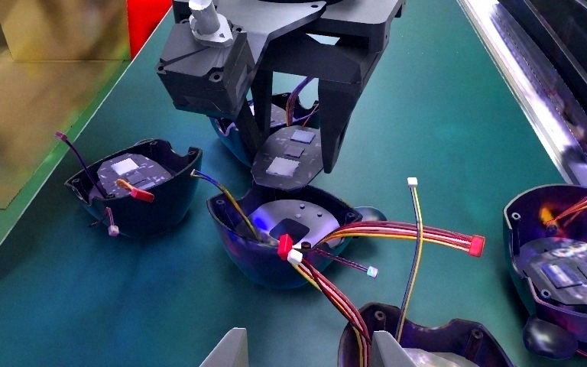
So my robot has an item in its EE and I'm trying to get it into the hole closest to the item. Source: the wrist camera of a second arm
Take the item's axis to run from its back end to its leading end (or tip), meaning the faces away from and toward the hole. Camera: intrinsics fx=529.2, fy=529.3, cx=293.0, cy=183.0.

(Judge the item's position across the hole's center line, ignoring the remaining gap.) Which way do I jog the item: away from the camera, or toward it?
toward
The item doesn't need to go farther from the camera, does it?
No, it doesn't.
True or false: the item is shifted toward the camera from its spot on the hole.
False
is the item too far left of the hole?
no
